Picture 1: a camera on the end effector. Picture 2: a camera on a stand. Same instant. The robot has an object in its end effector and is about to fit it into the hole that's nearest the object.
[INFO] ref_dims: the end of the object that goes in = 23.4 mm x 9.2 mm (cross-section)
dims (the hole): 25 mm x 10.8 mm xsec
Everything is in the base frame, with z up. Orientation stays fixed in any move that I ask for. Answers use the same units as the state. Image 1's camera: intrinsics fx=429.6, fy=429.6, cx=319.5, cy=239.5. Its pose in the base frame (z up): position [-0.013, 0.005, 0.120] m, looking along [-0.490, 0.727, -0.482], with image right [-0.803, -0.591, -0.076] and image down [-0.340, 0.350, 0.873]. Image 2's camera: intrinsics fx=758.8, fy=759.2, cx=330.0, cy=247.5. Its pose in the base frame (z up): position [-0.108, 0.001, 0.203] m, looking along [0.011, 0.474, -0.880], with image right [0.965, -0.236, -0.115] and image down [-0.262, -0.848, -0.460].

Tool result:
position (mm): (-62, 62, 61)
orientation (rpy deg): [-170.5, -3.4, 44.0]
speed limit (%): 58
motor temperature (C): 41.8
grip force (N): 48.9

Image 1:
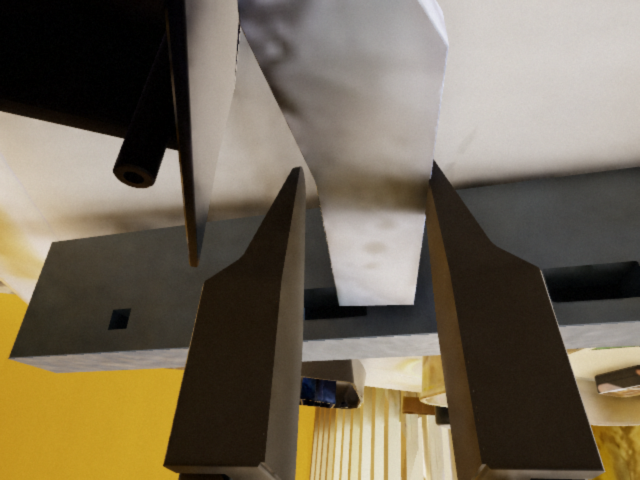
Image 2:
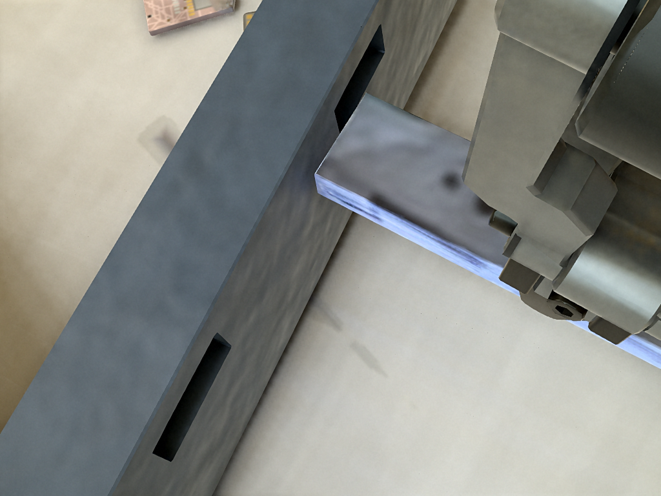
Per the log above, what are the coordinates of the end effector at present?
(-62, 62, 61)
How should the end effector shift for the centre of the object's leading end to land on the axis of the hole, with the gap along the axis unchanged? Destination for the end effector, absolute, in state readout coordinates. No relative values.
(-52, 74, 63)
